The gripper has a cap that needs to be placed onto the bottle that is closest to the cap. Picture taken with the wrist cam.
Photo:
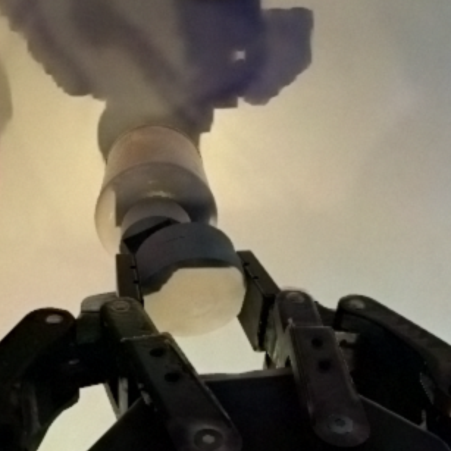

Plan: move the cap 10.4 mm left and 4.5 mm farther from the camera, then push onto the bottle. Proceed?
Not yet. Swing the cap's tail end 4° left and 10° closer to the camera, pivoting on its leading end. Then make that move, and guide it straight on.
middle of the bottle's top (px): [157, 249]
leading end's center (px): [184, 263]
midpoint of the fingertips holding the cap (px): [182, 275]
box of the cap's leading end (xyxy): [133, 222, 235, 299]
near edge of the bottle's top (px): [154, 215]
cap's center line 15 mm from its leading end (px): [191, 292]
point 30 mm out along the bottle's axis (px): [158, 293]
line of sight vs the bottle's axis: 31°
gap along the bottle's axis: 19.0 mm
